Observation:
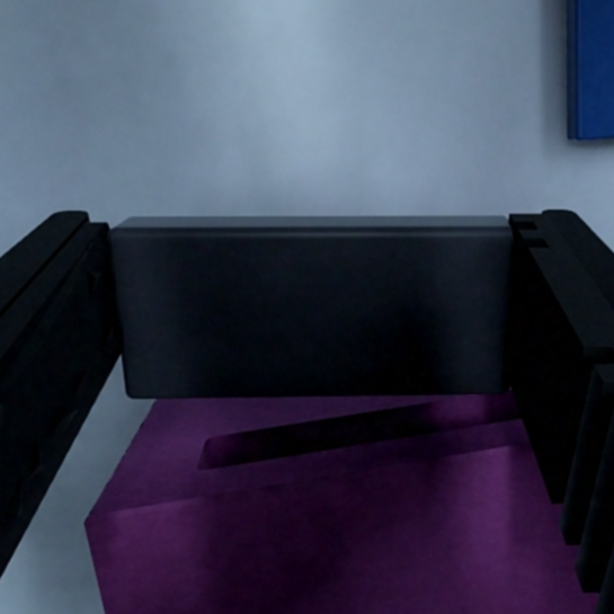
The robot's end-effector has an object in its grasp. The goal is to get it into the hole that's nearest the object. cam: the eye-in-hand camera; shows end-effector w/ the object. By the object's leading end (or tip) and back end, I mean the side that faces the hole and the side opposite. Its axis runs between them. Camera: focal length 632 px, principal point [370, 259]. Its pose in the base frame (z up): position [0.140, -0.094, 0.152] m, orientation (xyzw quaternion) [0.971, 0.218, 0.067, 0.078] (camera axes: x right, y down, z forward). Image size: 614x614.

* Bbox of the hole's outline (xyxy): [195, 383, 575, 471]
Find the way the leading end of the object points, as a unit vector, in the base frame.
[0.44, -0.89, -0.11]
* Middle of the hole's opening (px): [385, 424]
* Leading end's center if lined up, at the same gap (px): [378, 370]
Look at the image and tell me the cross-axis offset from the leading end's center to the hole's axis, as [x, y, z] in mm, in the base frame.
[5.9, 3.8, -1.8]
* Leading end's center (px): [321, 385]
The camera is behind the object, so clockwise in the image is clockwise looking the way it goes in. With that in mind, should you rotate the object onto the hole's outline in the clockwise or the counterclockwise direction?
Rotate it in the counterclockwise direction.
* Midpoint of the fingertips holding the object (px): [319, 278]
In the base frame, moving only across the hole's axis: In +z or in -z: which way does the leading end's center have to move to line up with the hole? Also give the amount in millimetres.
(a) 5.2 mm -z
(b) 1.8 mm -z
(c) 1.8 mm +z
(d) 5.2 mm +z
b
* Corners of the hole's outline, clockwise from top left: [206, 437], [548, 383], [575, 409], [195, 471]
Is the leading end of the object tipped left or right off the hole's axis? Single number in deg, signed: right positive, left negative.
-7
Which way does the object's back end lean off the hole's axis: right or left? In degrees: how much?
7° right
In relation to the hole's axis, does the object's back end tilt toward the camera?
Yes
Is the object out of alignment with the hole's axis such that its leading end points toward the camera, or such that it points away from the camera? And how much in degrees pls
6° away
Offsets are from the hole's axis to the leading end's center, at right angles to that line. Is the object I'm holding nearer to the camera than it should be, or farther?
It's nearer than it should be.
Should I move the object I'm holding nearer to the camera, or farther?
I should move it farther.
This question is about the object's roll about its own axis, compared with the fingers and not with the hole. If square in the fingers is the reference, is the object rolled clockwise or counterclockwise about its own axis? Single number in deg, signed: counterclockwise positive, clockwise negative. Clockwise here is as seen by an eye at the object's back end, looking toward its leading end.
0
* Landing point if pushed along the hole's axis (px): [329, 440]
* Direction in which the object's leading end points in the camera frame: [-0.01, 0.96, 0.29]
